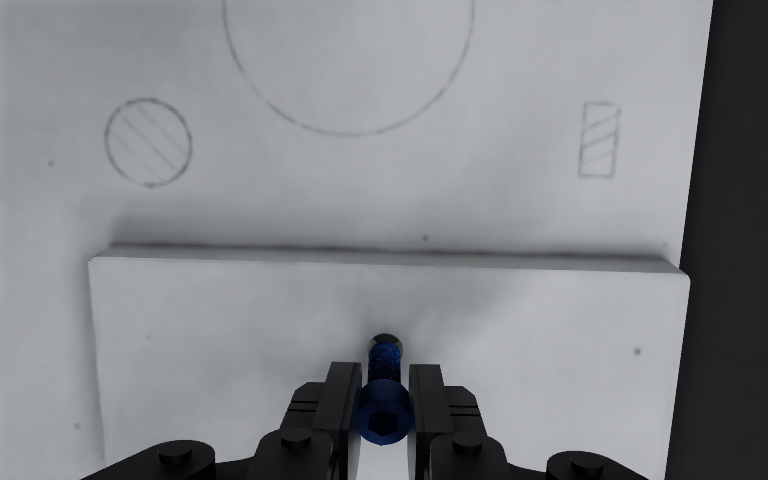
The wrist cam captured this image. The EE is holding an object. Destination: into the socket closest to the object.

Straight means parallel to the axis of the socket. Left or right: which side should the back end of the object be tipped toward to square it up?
Left
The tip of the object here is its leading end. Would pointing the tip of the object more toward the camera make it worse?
Yes
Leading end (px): [384, 353]
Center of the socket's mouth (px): [385, 350]
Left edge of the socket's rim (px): [367, 348]
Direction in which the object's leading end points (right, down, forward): [0.01, -0.39, 0.92]
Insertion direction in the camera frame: [0.03, -0.24, 0.97]
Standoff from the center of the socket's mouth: 2 mm
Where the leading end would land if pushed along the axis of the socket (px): [384, 350]
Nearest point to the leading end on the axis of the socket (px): [384, 353]
